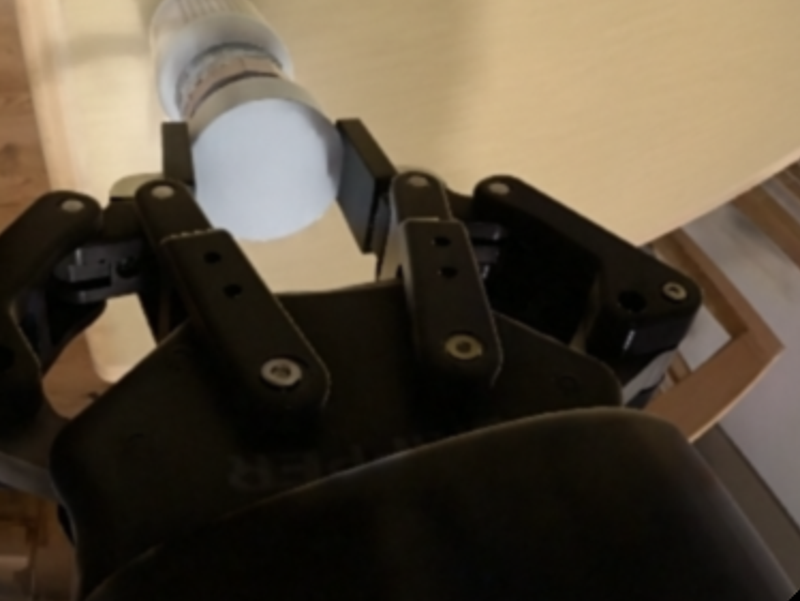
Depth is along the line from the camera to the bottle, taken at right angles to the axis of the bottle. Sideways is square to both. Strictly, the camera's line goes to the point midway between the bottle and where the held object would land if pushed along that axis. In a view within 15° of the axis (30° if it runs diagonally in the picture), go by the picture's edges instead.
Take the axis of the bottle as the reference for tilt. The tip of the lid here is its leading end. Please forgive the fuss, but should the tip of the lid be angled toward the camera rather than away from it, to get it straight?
Yes
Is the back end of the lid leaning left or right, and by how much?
Left, 3°
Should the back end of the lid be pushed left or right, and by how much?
Right, 3°
